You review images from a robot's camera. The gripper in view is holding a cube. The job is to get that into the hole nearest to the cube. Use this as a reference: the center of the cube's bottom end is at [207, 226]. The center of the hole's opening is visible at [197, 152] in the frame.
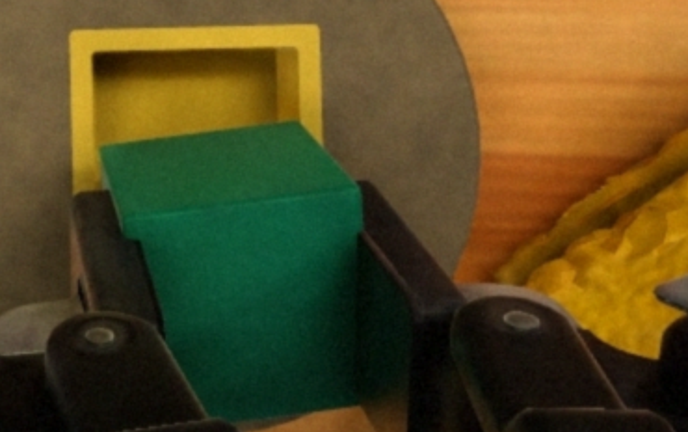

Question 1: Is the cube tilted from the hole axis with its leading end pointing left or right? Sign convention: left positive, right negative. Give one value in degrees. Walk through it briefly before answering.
Leading end at [207, 226]
20 mm back along its center line: [236, 283]
If it were straight, that would be at [229, 249]
The difference has a component of 7.5 px right
At about 7.72 px/mm, that's 7.5 / 7.72 = 1.0 mm
Its back end leans asin(1.0 / 20) = 3° that way, so its leading end points left
Answer: 3

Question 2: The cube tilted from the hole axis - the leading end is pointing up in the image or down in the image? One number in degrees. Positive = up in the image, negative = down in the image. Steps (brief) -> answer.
Leading end at [207, 226]
20 mm back along its center line: [236, 283]
If it were straight, that would be at [229, 249]
The difference has a component of 35.0 px down in the image
At about 7.75 px/mm, that's 35.0 / 7.75 = 4.5 mm
Its back end leans asin(4.5 / 20) = 13° that way, so its leading end points up in the image
Answer: 13

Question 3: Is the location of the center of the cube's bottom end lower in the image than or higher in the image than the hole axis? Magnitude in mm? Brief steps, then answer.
Leading end at [207, 226], hole at [197, 152]
Gap along the axis ≈ 9.8 mm
Pushed straight in, it lands at [198, 217]
Its miss has a component of 65.2 px down in the image
Scale that way ≈ 6.55 px/mm
Offset = 65.2 / 6.55 = 10.0 mm
Answer: lower, 10.0 mm

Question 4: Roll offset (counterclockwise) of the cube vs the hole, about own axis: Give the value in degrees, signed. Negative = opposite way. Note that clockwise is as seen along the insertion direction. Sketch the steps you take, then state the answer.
Across its leading end, its midline runs from [107, 239] to [306, 213]
Matched to the hole, that would run from [107, 230] to [306, 223]
So it's rolled about 6° counterclockwise
Answer: 6
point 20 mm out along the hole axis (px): [216, 164]
